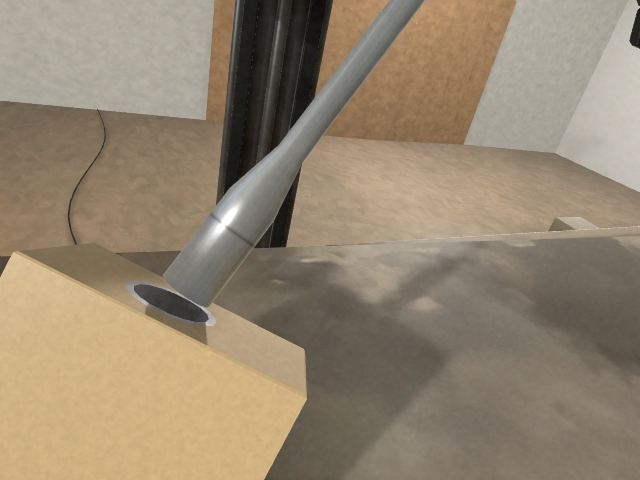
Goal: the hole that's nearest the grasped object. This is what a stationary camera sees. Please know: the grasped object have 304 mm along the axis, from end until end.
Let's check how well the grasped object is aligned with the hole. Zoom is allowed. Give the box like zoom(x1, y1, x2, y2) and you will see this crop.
zoom(50, 160, 280, 390)
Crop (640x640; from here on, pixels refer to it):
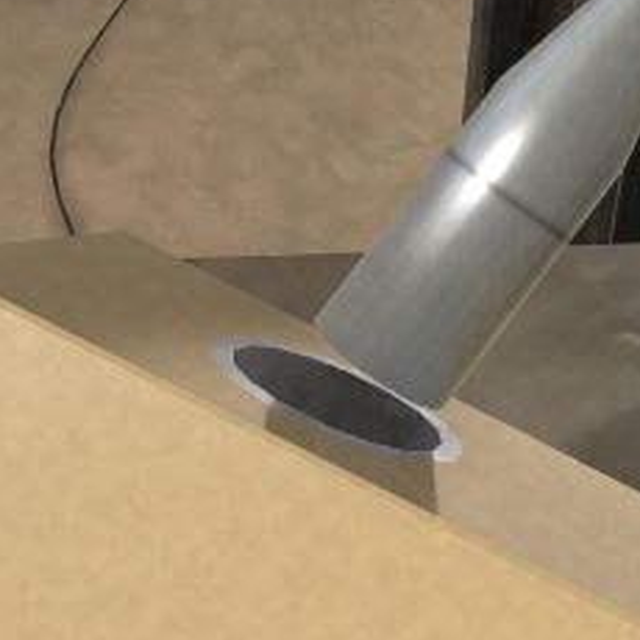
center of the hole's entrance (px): (340, 397)
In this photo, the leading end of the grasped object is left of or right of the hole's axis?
right
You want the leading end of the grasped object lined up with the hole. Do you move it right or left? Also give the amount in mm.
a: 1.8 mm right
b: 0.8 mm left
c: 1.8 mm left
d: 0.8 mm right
c
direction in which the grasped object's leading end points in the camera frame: [-0.57, 0.82, -0.07]
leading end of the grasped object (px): (378, 367)
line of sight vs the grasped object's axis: 79°
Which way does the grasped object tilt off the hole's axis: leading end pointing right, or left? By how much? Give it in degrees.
left, 8°
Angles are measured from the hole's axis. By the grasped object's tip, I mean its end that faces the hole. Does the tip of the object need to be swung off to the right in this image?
Yes.
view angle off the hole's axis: 73°
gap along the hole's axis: 3.4 mm
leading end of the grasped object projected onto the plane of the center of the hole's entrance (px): (362, 397)
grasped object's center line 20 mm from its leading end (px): (497, 201)
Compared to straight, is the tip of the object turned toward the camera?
Yes
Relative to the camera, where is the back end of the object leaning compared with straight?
Away from the camera
